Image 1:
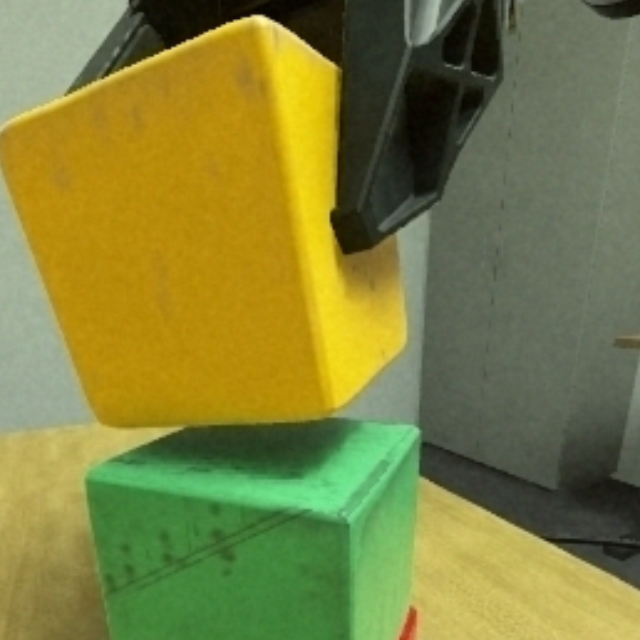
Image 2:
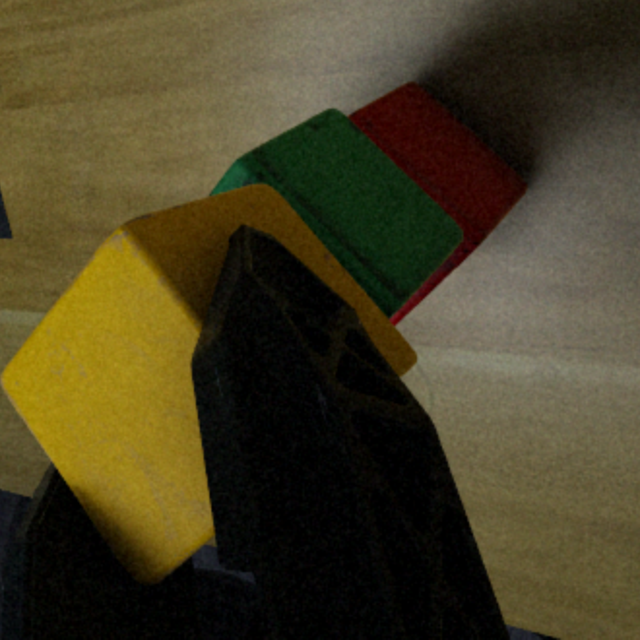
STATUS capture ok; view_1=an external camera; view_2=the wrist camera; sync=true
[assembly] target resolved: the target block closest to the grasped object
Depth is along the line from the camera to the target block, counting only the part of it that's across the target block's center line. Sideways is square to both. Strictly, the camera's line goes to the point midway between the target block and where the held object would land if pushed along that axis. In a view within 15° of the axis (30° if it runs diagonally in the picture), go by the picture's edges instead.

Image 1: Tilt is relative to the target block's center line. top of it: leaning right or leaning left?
left
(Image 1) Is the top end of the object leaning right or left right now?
Left
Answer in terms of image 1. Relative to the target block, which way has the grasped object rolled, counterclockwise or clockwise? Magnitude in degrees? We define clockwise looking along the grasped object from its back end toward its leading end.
clockwise, 1 degree
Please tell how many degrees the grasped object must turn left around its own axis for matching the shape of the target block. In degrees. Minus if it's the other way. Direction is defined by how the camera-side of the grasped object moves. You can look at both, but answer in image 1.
-1
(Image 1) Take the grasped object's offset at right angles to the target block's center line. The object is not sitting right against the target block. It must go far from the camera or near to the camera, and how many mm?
Near to the camera, by 8.6 mm.
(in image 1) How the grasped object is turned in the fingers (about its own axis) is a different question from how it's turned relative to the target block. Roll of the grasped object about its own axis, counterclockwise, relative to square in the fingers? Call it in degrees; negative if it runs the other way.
1
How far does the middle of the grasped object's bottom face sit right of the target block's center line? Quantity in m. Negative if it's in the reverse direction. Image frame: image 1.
-0.0003
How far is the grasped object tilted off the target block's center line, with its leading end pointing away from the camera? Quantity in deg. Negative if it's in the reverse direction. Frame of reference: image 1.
2
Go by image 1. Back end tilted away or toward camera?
toward
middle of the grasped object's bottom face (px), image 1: [268, 386]
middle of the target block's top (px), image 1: [272, 443]
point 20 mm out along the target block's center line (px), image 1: [266, 312]
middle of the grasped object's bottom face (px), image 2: [274, 332]
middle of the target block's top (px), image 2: [256, 298]
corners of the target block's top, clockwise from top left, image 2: [234, 155], [394, 316], [276, 428], [142, 282]
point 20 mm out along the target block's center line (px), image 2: [195, 346]
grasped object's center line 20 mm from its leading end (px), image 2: [211, 368]
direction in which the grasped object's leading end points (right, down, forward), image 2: [0.53, -0.14, 0.83]
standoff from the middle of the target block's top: 0.0075 m
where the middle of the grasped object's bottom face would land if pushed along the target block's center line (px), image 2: [295, 314]
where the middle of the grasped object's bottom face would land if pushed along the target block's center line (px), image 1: [270, 428]
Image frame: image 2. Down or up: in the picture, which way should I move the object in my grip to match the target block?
up
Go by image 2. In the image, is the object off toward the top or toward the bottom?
Bottom
